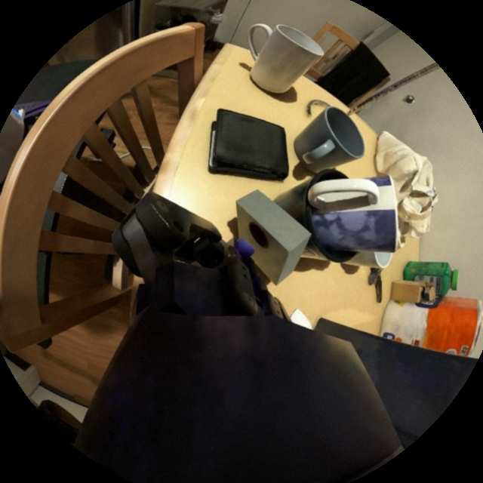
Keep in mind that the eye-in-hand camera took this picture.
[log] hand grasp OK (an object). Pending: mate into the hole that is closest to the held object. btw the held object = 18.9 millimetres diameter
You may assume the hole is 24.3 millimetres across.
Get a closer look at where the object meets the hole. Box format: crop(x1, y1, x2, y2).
crop(210, 210, 310, 310)
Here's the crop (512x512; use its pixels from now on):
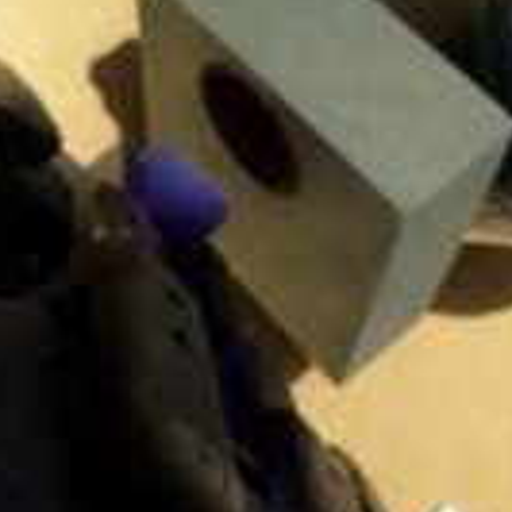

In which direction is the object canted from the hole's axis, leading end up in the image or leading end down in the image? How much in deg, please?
up, 11°

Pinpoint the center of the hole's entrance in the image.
[247, 130]

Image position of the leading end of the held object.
[188, 183]

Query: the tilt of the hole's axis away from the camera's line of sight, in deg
67°

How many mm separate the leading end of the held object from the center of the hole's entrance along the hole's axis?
12.5 mm

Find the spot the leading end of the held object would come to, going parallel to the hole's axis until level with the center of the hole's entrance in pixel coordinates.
[241, 146]

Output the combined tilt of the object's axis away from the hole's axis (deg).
12°
